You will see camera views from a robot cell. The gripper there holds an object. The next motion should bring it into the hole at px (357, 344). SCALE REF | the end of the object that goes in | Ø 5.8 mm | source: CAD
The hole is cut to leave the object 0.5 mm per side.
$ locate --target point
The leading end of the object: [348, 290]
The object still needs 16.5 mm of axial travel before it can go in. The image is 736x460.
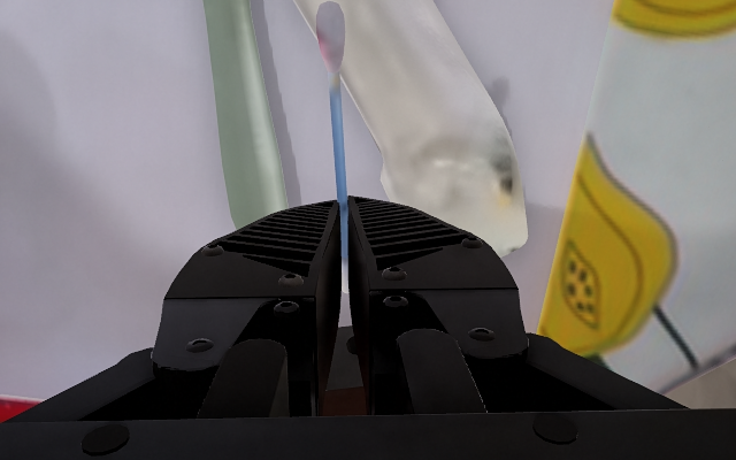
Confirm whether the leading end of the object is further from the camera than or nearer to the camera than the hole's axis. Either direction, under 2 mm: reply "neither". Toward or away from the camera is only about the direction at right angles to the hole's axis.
Further

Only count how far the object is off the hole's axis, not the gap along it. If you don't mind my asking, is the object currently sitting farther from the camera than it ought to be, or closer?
farther

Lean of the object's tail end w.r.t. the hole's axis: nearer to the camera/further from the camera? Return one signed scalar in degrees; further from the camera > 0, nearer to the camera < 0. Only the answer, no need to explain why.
4.6
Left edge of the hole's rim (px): [346, 347]
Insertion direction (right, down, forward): [0.11, 0.68, 0.73]
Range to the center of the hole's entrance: 17.0 cm
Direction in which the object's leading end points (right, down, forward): [0.03, 0.75, 0.66]
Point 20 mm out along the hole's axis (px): [348, 305]
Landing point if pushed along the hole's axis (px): [355, 323]
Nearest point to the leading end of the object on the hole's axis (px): [350, 312]
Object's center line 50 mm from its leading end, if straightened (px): [317, 153]
